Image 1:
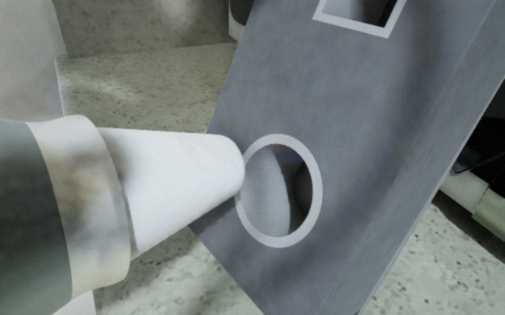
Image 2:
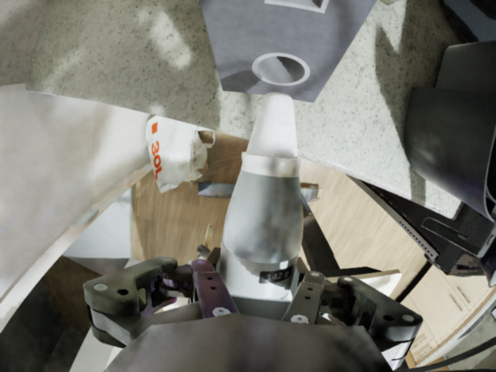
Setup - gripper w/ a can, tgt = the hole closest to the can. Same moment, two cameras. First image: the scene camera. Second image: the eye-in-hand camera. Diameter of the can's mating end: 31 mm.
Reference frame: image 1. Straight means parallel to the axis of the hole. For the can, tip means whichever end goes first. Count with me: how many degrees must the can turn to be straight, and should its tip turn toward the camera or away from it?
7 degrees, away from the camera.
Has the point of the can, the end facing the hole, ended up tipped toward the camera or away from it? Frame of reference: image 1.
Toward the camera
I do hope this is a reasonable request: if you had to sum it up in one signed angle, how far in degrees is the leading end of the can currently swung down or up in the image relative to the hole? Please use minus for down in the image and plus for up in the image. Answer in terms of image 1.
+14°
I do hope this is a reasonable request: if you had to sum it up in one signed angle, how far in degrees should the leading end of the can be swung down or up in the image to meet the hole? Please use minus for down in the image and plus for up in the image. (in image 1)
-14°
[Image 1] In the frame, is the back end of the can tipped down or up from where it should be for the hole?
down
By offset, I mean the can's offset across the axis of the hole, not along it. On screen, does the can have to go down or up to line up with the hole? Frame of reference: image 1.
Down
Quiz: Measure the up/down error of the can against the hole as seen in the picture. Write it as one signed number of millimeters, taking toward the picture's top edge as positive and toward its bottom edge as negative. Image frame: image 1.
+8 mm
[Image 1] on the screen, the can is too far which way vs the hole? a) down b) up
b
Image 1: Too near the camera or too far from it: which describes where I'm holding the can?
Too near the camera.
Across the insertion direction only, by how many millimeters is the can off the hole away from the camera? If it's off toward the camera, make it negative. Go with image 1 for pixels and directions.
-4 mm
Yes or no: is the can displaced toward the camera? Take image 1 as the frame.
Yes
